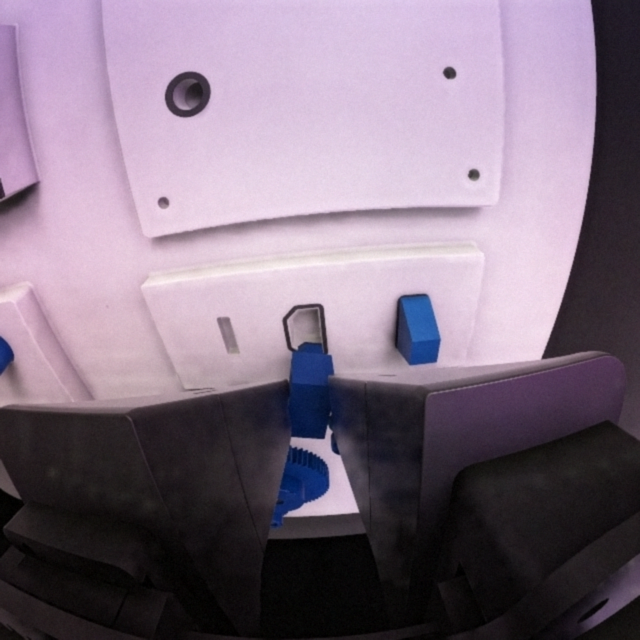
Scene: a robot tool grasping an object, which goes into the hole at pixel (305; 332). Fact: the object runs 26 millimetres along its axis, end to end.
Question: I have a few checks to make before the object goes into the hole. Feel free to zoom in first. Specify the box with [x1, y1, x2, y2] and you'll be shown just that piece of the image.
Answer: [240, 280, 420, 460]
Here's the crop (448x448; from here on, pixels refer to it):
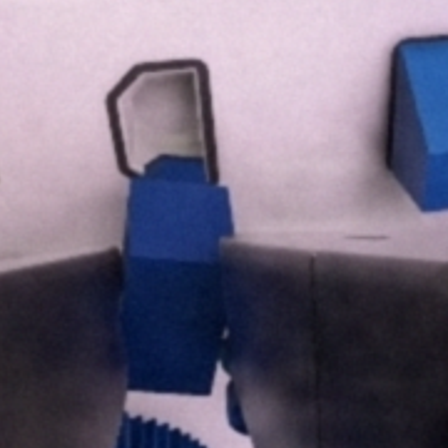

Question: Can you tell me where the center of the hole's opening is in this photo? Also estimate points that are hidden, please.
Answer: (162, 130)

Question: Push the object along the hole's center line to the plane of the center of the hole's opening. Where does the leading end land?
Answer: (167, 185)

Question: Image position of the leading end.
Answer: (167, 205)

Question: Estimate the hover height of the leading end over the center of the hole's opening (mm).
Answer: 4.3

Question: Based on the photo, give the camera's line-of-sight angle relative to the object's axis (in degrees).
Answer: 34

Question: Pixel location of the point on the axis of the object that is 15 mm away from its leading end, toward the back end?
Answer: (169, 272)

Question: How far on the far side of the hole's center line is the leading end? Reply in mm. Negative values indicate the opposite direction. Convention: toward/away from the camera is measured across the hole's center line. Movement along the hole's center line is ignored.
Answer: 9.9

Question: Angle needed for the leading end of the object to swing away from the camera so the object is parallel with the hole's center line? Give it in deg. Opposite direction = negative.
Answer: -8

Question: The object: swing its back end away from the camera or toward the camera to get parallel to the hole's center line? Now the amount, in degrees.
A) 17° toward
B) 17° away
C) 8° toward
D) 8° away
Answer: D

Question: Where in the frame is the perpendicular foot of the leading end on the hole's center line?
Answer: (162, 150)

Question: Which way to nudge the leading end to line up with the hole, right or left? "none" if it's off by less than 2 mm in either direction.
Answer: none

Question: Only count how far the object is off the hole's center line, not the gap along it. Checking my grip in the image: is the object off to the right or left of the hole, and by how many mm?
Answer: Right, 0.8 mm
